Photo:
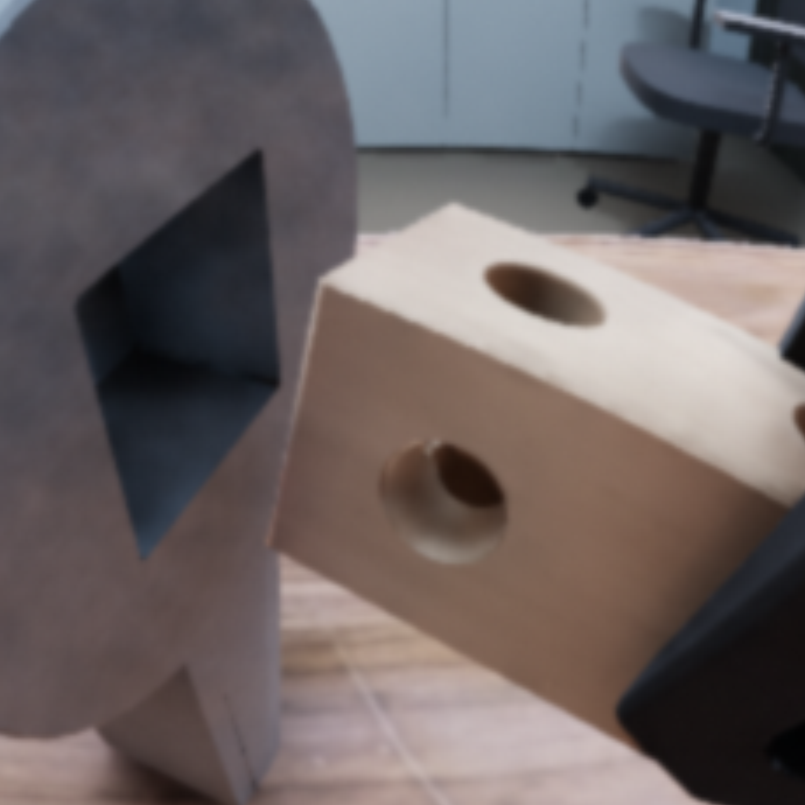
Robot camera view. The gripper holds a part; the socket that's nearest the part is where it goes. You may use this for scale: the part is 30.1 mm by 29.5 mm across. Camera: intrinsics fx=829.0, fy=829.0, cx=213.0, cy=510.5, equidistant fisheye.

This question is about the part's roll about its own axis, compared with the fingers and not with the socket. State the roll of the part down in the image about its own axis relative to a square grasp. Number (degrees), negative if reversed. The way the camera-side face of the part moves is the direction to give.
-13
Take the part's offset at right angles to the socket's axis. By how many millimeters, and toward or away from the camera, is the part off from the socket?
8.7 mm away from the camera.
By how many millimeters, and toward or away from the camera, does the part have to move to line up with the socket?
8.7 mm toward the camera.
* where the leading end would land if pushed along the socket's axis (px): (245, 335)
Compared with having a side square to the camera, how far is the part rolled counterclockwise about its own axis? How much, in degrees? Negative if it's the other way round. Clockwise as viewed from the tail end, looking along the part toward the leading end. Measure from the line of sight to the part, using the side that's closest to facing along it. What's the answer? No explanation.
31
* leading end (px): (362, 365)
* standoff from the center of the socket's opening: 13.6 mm
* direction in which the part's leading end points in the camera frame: [-0.81, -0.45, 0.38]
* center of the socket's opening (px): (201, 352)
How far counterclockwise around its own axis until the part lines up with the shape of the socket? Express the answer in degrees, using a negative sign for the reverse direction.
11
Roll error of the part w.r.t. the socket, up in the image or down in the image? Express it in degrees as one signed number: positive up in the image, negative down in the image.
11
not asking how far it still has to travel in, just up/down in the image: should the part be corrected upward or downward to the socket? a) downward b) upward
a
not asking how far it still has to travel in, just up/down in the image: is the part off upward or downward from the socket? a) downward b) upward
b
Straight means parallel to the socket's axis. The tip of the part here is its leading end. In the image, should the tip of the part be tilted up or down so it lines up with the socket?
down
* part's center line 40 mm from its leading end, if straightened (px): (746, 484)
